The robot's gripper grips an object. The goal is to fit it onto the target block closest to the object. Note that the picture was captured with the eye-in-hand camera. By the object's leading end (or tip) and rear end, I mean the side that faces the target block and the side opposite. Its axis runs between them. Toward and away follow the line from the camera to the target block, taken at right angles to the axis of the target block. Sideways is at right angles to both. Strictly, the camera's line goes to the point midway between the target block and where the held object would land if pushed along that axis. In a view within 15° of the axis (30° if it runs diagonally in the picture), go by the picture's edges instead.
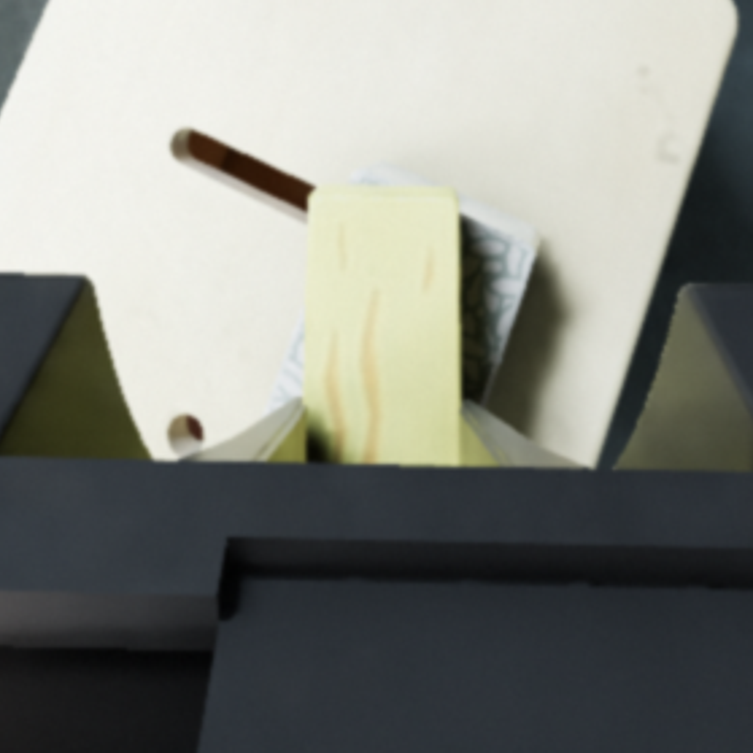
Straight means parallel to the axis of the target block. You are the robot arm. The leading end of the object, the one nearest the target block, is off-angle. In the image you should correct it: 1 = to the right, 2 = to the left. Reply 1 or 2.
1
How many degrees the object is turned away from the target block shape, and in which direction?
20° counterclockwise
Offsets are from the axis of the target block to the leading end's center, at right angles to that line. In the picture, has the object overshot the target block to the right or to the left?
It has overshot to the right.
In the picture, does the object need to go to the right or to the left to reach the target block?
It needs to go to the left.
